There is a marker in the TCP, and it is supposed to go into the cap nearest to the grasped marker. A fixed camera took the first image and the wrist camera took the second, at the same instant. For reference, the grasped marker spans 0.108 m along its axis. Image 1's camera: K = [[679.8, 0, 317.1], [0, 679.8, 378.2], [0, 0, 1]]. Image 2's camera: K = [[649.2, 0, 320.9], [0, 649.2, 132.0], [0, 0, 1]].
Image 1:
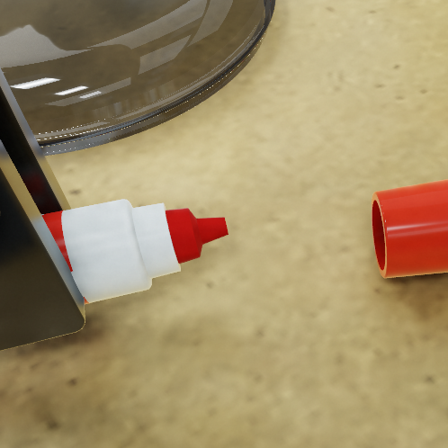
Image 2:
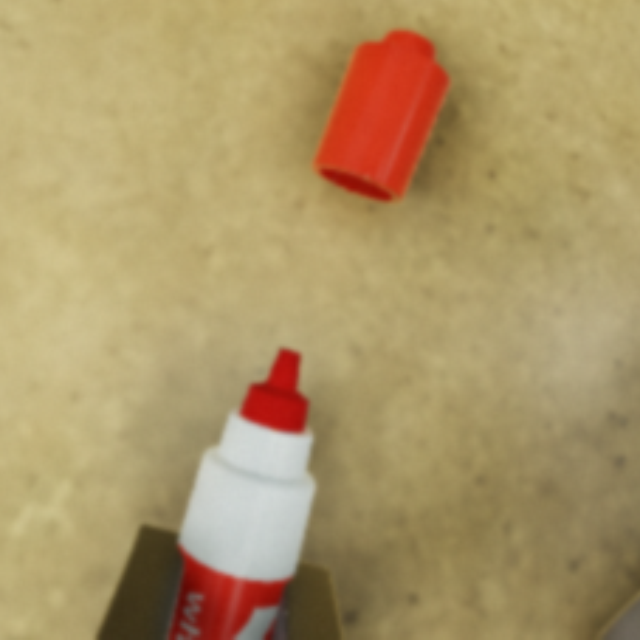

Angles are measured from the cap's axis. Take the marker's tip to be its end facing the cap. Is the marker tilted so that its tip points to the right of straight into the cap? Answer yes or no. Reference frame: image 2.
no
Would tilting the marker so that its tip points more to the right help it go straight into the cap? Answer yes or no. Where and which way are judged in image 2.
yes
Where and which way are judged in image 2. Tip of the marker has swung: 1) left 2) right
1
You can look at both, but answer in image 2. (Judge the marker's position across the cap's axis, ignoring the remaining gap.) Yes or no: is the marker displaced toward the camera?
Yes
